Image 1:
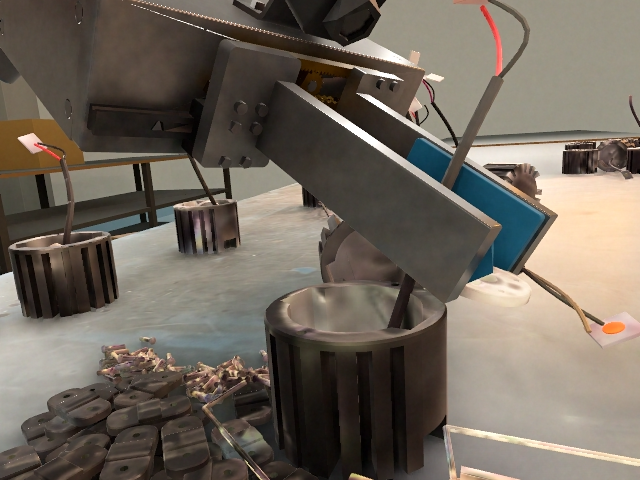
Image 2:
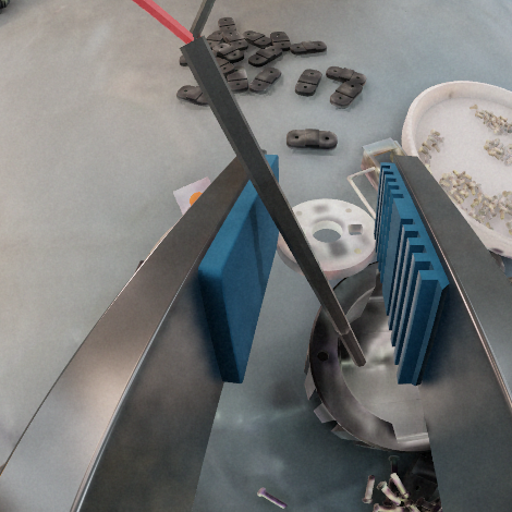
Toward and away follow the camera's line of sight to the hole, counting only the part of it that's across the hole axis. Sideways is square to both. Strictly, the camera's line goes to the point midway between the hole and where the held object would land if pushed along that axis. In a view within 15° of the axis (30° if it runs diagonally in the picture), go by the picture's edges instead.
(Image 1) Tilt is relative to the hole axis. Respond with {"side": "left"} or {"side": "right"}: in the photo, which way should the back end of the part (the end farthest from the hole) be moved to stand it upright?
{"side": "left"}
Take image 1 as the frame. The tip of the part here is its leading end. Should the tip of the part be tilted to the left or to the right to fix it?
The tip should be tilted to the right.
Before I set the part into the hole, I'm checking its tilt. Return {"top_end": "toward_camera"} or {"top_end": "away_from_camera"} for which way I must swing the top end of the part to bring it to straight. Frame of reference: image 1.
{"top_end": "away_from_camera"}
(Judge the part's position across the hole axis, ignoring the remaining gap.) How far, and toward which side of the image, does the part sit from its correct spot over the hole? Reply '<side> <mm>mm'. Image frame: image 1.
right 34.5mm
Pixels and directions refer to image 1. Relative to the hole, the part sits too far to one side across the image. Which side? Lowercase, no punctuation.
right
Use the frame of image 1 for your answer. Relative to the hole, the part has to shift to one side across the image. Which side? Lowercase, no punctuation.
left
